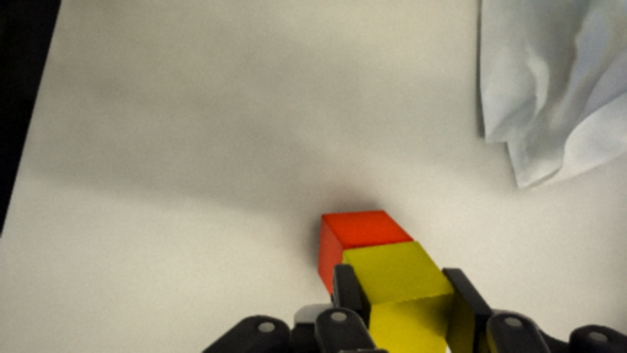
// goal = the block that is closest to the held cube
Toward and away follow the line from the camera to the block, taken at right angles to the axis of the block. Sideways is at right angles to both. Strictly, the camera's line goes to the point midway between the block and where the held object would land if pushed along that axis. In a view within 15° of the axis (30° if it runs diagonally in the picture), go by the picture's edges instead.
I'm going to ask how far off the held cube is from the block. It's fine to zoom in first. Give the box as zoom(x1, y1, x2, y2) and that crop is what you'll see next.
zoom(260, 163, 450, 353)
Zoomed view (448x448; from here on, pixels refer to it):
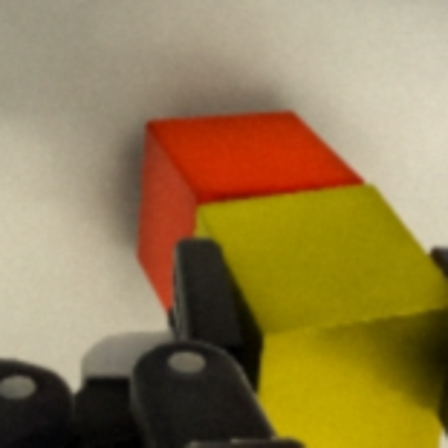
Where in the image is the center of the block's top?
[277, 268]
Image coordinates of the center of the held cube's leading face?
[278, 270]
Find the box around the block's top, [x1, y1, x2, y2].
[186, 180, 370, 356]
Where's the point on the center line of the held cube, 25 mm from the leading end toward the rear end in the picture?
[340, 380]
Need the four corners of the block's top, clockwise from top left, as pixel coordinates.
[199, 196], [370, 180], [348, 333], [186, 356]
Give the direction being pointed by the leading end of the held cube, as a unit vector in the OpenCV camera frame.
[-0.24, -0.43, 0.87]
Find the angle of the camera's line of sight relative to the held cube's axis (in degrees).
44°
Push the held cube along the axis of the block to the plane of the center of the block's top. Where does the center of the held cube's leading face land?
[269, 258]
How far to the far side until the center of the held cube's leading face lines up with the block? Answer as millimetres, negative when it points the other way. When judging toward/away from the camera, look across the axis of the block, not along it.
3
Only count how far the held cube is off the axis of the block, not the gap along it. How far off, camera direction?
3 mm too close to the camera.
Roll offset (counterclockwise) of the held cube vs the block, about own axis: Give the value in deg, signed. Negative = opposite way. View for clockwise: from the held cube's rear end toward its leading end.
4
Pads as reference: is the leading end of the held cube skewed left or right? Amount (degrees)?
left, 14°
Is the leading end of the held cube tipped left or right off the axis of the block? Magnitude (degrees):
right, 6°
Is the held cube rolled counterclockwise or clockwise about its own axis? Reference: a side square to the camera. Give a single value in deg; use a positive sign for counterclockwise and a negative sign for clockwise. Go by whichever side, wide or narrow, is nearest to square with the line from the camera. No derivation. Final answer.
-28
